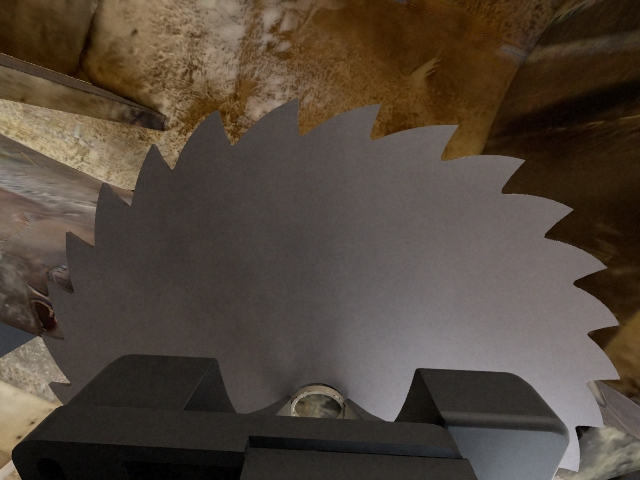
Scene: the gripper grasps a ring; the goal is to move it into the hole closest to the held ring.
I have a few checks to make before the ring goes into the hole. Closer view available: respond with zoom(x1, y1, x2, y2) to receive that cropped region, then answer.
zoom(260, 350, 380, 470)
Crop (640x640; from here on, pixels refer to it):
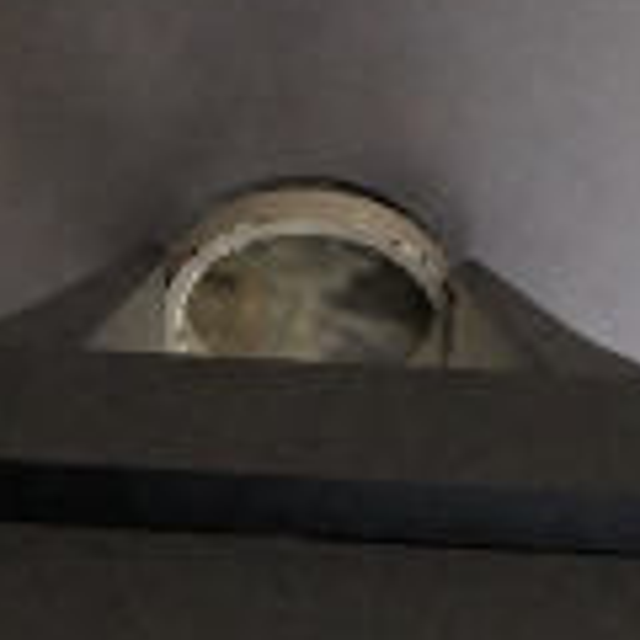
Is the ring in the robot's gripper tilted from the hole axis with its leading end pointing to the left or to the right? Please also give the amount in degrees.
0°
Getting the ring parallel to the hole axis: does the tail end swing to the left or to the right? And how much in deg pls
0°
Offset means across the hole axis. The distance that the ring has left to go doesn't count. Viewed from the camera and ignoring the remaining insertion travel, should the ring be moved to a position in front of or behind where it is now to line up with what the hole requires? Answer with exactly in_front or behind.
behind
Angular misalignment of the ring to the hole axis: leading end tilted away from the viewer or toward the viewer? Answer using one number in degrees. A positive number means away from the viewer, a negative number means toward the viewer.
-4
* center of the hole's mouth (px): x=307, y=296
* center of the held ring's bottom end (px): x=309, y=301
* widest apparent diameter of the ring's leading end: 298 px
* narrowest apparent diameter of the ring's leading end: 219 px
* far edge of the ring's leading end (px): x=303, y=408
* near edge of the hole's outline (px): x=313, y=174
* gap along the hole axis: 2 mm
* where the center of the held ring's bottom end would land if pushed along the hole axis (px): x=310, y=282
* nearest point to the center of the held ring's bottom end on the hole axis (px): x=306, y=315
